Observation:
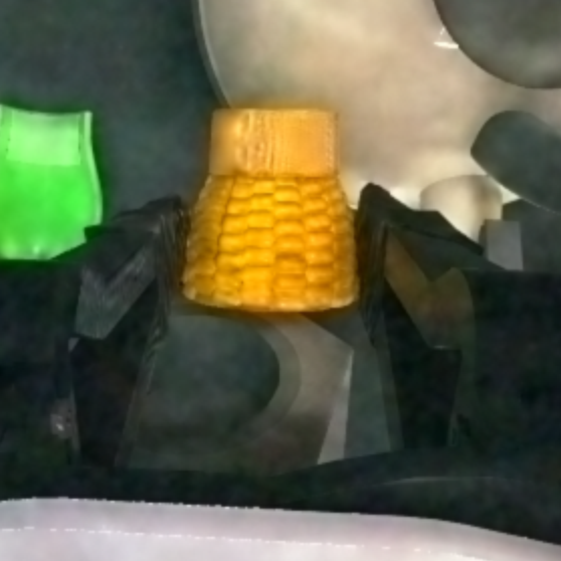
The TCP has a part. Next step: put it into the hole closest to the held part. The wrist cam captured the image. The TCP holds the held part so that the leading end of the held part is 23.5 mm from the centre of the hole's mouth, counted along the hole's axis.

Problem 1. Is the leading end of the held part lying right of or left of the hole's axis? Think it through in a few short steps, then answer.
Leading end at (269, 295), hole at (191, 371)
Gap along the axis ≈ 23.5 mm
Pushed straight in, it lands at (269, 373)
Its miss has a component of 77.2 px right
Scale that way ≈ 4.22 px/mm
Offset = 77.2 / 4.22 = 18.3 mm
Answer: right
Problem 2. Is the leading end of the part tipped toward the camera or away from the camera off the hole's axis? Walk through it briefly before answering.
If it were straight, the part would be seen about 52° from end-on
It's seen about 79° from end-on
Its rear end leans 79 - 52 = 27° away from the camera, so its leading end points toward the camera
Answer: toward
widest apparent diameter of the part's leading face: 177 px
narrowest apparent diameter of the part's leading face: 35 px
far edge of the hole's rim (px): (193, 315)
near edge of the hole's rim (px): (190, 437)
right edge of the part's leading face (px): (358, 297)
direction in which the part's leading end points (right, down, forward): [-0.01, 0.98, 0.19]
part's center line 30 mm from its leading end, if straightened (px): (270, 174)
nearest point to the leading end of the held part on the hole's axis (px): (186, 293)
